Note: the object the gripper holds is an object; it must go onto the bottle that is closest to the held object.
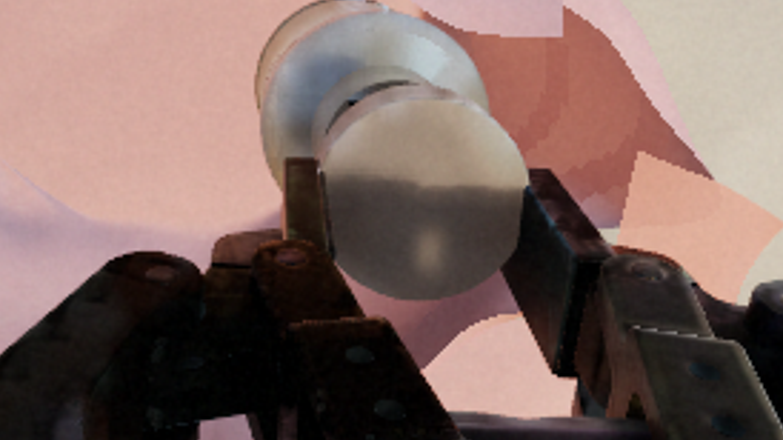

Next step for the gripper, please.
Swing the object's rear end 5° right, pivoting on its leading end. Move the object 2 mm up in the image. Then guide it straight on.

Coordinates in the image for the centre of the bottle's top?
(394, 151)

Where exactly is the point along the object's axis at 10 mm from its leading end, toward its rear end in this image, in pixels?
(420, 198)

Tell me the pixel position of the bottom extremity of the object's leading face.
(409, 276)

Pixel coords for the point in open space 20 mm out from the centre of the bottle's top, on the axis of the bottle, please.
(415, 176)

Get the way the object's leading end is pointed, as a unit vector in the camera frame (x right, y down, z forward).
[0.05, -0.22, 0.97]

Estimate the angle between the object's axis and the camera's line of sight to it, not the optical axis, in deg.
18

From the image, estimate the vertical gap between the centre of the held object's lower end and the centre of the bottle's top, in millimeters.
16

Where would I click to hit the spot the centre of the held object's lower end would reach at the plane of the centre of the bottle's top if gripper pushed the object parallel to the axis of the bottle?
(397, 163)

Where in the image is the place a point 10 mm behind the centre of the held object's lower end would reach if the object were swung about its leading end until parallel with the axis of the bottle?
(425, 197)

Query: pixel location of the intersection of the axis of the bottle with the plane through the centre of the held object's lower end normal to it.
(410, 170)
